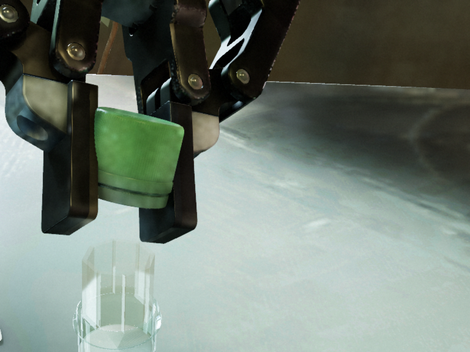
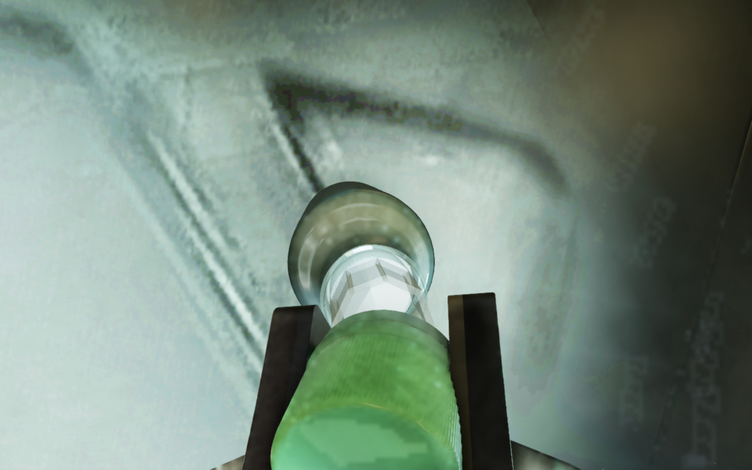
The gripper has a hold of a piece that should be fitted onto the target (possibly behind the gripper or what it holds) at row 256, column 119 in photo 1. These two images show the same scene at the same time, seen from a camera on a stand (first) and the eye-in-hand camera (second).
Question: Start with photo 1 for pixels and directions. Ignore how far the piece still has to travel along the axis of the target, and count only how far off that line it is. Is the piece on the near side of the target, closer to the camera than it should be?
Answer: No

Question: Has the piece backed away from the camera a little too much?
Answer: Yes

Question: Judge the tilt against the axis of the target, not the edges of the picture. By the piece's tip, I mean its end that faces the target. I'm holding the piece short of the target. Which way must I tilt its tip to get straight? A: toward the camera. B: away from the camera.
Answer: B

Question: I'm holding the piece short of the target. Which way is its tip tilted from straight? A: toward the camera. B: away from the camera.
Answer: A

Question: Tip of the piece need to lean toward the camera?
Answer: No

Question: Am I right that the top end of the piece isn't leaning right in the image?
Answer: No
